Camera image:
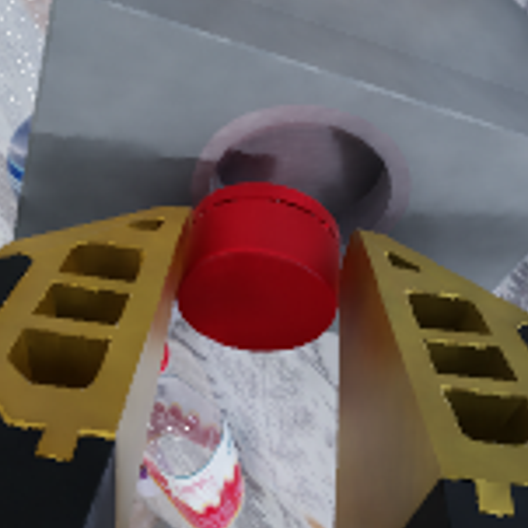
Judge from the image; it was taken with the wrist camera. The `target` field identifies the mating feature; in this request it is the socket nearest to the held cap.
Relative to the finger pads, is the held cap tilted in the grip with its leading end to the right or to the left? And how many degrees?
right, 2°
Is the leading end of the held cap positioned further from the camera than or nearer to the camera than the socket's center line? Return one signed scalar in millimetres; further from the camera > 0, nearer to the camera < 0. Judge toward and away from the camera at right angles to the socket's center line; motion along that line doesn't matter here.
6.5
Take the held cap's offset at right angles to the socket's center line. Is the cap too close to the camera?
No.
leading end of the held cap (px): (262, 237)
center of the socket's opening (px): (298, 193)
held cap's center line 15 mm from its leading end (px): (255, 299)
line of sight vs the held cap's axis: 47°
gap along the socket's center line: 5.8 mm
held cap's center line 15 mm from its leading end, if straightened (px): (260, 300)
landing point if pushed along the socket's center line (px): (263, 216)
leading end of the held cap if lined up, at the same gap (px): (298, 215)
